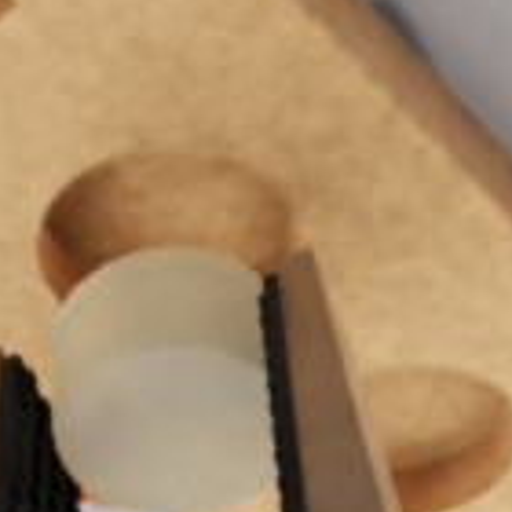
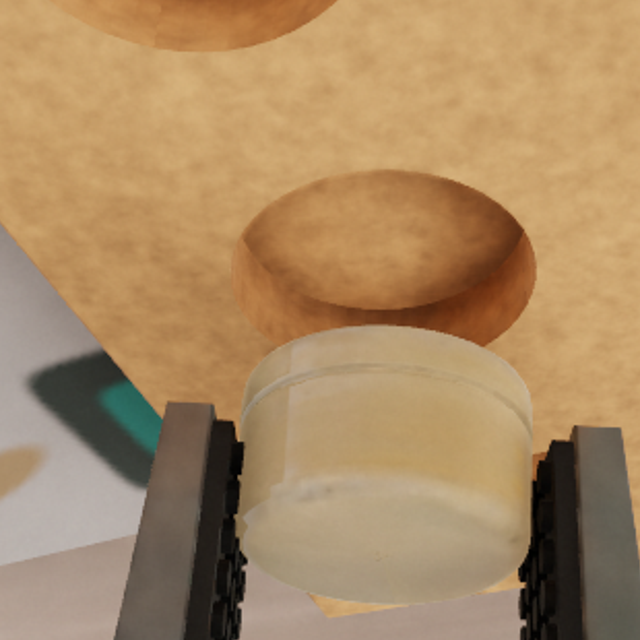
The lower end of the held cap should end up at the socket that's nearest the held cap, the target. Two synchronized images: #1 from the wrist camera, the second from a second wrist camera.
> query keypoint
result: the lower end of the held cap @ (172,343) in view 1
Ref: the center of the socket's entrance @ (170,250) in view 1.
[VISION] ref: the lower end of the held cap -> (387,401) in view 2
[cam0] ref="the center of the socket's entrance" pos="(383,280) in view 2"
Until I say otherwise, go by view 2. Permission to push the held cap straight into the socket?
No. Swing the held cap's tail end 3 degrees to the right and 6 degrees toward the viewer, pivoting on its leading end. Then guide it straight in.
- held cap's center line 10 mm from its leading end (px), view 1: (175,396)
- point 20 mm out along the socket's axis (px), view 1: (174,360)
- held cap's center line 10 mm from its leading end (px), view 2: (383,488)
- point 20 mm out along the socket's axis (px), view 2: (385,426)
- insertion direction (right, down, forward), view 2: [0.00, -0.75, 0.66]
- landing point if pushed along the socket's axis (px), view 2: (385,280)
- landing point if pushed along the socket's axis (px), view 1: (168,250)
